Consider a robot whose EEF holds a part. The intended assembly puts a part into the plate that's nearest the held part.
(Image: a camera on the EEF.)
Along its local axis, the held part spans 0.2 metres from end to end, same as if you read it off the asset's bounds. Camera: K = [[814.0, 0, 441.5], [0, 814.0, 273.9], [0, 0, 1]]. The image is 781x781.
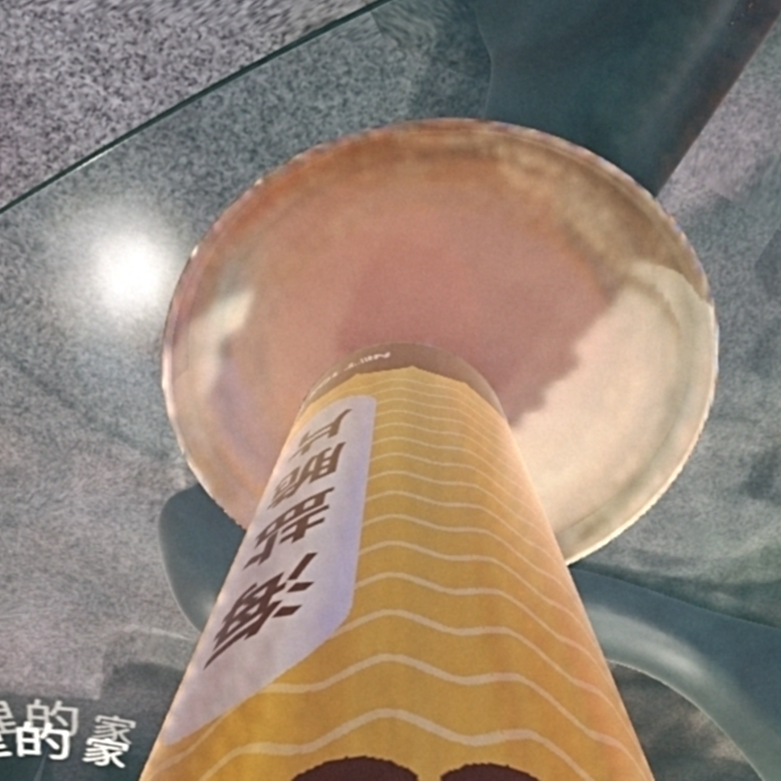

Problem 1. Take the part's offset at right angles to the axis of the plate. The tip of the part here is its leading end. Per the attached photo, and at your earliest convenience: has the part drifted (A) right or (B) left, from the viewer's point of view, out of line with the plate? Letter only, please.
B
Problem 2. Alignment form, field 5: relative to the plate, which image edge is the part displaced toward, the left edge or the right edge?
Left edge
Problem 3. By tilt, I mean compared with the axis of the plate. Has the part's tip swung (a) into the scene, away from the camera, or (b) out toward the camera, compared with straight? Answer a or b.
a
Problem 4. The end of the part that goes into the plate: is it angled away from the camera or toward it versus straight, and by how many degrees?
Away from the camera, 18.1°
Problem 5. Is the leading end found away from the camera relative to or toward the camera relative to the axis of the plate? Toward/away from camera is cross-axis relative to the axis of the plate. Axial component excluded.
Toward
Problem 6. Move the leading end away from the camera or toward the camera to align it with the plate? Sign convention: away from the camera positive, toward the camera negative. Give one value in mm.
5
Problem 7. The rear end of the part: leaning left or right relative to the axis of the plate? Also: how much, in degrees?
Right, 0.7°
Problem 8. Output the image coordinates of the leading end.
[401, 447]
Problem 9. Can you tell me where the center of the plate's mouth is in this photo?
[444, 391]
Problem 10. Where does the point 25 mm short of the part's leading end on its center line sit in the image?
[401, 477]
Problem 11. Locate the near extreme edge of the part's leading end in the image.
[396, 340]
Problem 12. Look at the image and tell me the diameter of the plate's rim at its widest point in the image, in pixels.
542 px
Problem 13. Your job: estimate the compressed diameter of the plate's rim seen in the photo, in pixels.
457 px
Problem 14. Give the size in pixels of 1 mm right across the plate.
2.8
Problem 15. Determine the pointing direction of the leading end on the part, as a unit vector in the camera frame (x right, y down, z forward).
[-0.05, -0.13, 0.99]
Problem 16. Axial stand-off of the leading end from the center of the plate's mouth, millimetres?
37 mm
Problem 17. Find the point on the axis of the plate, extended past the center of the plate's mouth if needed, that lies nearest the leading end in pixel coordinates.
[449, 456]
